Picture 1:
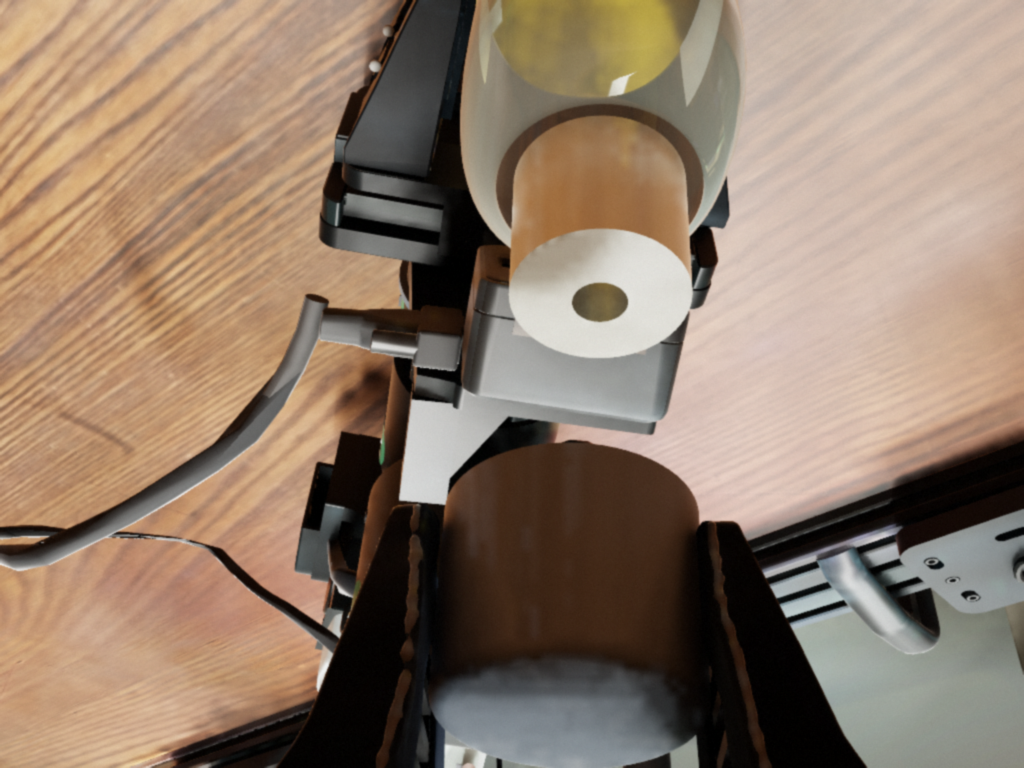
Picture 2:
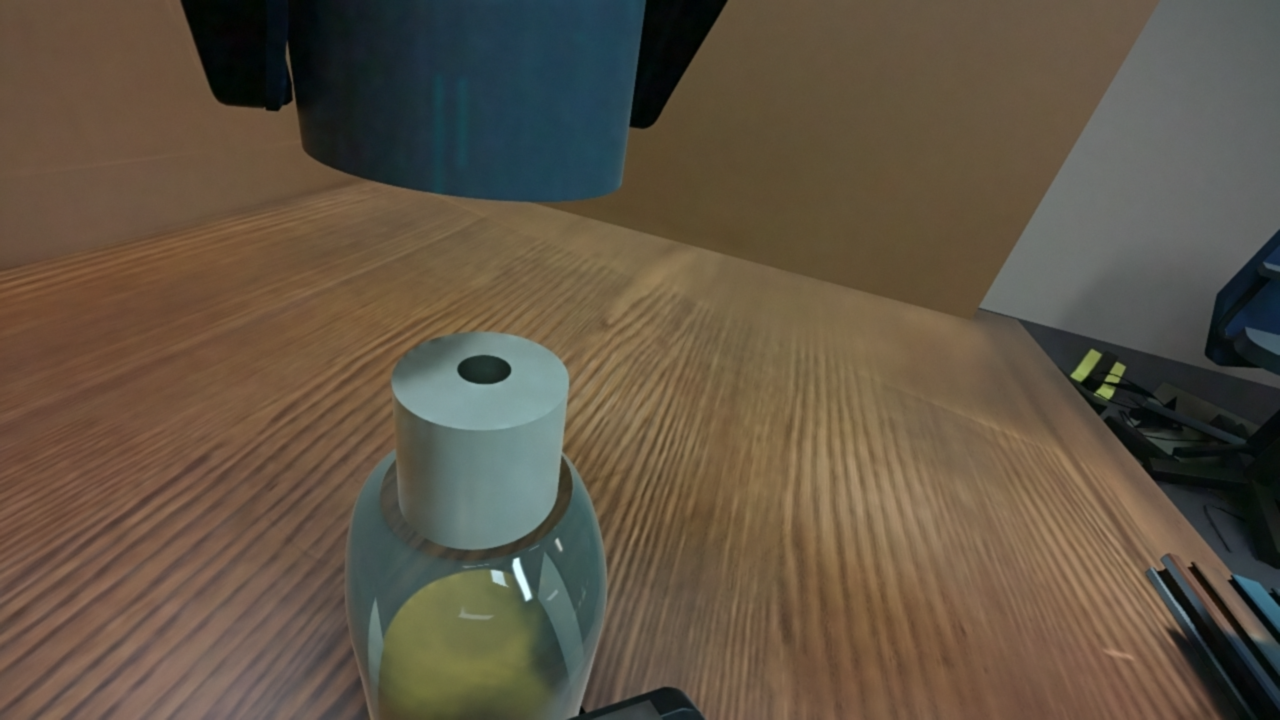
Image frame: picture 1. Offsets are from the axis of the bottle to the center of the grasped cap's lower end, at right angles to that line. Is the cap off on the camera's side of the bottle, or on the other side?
the other side

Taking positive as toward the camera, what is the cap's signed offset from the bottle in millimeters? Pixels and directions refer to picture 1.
-5.9 mm

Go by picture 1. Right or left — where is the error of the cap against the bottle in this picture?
Left
